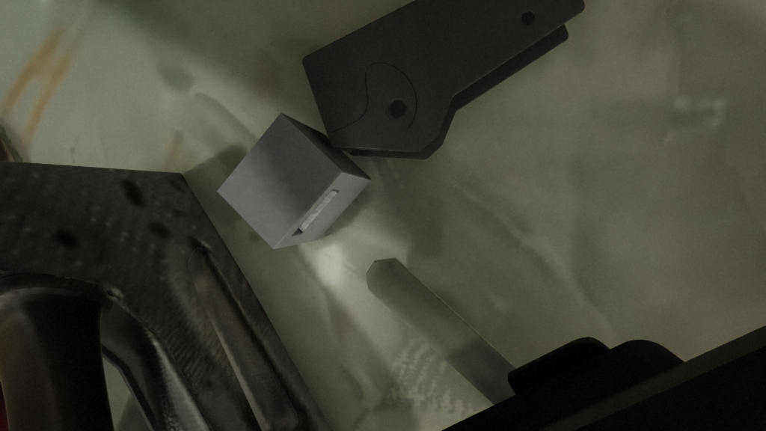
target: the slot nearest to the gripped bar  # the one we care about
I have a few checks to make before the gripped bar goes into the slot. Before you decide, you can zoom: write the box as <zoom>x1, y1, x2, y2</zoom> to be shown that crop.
<zoom>270, 171, 530, 431</zoom>
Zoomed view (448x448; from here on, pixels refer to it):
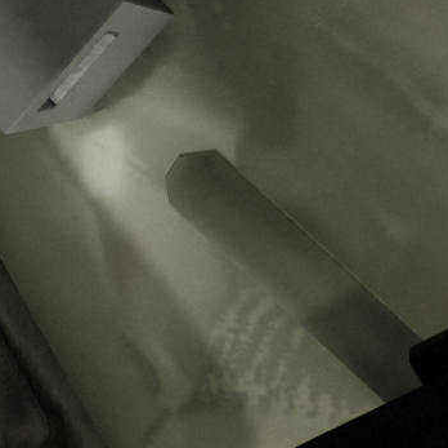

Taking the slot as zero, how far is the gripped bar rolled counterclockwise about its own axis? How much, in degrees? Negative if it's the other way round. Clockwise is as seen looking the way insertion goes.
4

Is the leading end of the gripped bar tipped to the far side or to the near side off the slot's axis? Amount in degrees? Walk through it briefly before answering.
If it were straight, the gripped bar would be seen about 85° from end-on
It's seen about 93° from end-on
Its rear end leans 93 - 85 = 8° to the far side, so its leading end points to the near side
So: Near side, 8 degrees

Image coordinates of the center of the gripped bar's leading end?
[173, 161]

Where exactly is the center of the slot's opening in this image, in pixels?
[79, 71]

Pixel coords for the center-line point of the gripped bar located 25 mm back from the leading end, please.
[263, 244]

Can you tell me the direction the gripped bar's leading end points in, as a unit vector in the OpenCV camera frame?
[-0.73, -0.68, 0.00]

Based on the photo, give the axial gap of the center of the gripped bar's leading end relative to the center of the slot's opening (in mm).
26.4 mm

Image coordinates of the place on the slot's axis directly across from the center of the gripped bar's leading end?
[170, 162]

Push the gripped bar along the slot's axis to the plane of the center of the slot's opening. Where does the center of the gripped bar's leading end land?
[84, 72]
